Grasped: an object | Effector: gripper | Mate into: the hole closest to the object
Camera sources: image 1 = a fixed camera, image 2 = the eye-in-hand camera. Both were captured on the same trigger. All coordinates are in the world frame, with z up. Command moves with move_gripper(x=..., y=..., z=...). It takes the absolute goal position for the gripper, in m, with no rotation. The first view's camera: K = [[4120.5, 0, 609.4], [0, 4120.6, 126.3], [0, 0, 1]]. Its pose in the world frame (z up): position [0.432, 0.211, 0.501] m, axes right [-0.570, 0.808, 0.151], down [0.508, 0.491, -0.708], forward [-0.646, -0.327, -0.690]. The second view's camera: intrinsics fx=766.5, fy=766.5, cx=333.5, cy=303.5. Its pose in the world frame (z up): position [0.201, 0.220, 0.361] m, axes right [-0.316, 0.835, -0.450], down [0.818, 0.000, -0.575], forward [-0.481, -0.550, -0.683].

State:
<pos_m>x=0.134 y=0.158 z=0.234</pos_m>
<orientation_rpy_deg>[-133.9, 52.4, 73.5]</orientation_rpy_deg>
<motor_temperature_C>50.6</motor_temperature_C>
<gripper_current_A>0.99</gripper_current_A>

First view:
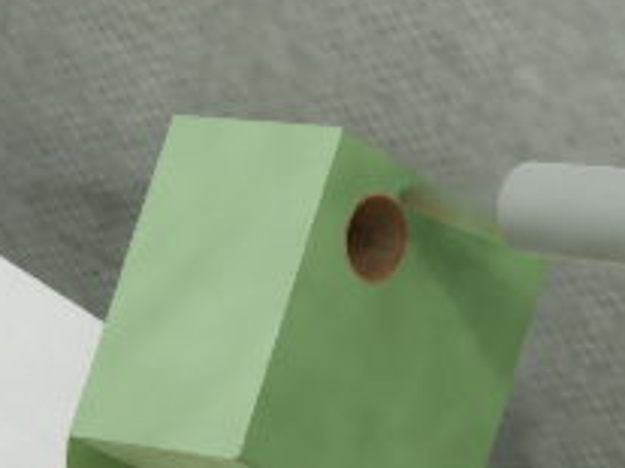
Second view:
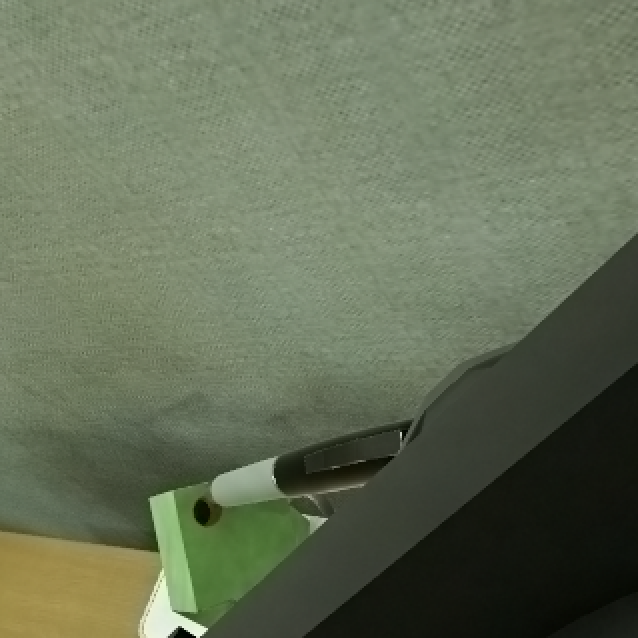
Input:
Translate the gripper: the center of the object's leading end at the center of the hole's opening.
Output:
move_gripper(x=0.138, y=0.158, z=0.230)
